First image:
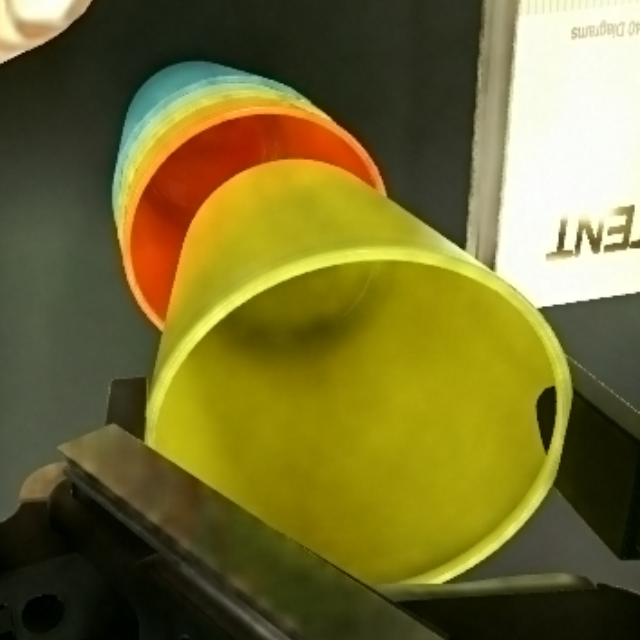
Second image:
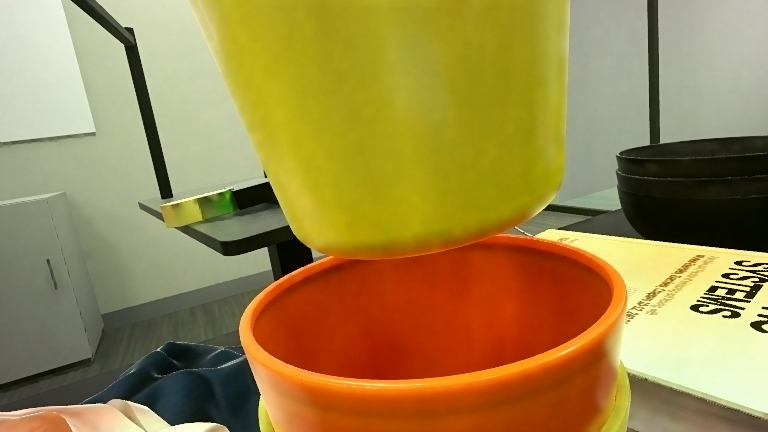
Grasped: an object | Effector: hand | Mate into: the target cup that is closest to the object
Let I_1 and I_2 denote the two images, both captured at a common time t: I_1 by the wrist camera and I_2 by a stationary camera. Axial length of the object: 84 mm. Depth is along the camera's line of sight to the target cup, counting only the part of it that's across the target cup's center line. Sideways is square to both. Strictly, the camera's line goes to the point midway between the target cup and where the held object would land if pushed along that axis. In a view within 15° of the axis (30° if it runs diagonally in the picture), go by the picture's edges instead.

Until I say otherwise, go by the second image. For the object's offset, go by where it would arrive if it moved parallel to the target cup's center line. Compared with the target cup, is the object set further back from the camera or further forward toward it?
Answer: Further back
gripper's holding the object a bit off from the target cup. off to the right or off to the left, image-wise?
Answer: to the right
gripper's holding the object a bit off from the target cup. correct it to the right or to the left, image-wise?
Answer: to the left
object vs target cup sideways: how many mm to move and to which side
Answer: 3 mm, left
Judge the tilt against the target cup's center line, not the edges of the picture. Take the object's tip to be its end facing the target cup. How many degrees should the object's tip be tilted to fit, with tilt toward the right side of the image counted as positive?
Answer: -4°
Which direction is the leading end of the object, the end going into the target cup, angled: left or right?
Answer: right
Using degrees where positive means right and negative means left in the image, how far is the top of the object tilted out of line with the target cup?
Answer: -4°
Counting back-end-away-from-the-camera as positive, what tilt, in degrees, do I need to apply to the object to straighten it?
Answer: 4 degrees
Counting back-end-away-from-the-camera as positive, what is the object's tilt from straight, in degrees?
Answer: -4 degrees
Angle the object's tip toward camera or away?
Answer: toward
